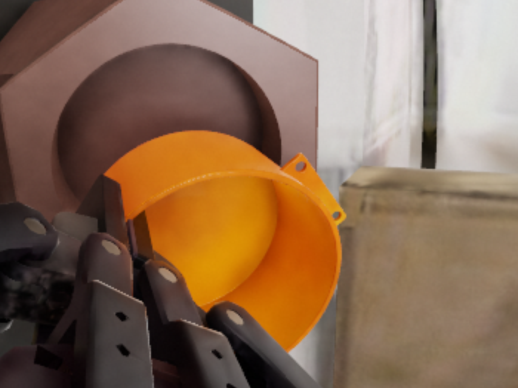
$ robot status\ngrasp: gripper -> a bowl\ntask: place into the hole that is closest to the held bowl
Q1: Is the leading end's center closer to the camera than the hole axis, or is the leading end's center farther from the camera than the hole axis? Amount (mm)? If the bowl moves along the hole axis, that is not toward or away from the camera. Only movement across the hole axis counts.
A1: farther, 24.0 mm

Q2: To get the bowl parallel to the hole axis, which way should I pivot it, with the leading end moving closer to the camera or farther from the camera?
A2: farther

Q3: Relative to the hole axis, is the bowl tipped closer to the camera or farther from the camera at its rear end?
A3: farther

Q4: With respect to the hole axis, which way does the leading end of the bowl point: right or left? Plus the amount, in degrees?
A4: left, 6 deg

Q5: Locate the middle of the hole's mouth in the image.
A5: [168, 161]

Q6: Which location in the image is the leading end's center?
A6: [183, 228]

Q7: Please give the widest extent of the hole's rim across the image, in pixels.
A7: 232 px

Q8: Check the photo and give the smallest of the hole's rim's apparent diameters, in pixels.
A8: 218 px

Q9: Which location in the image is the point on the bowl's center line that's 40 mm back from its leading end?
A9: [217, 291]

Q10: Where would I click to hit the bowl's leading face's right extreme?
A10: [276, 191]

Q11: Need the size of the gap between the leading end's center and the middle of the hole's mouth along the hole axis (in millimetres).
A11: 7.7 mm

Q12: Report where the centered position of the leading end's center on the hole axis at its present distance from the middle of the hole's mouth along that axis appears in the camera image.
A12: [170, 168]

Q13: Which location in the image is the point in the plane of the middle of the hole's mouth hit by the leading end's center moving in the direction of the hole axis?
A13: [180, 219]
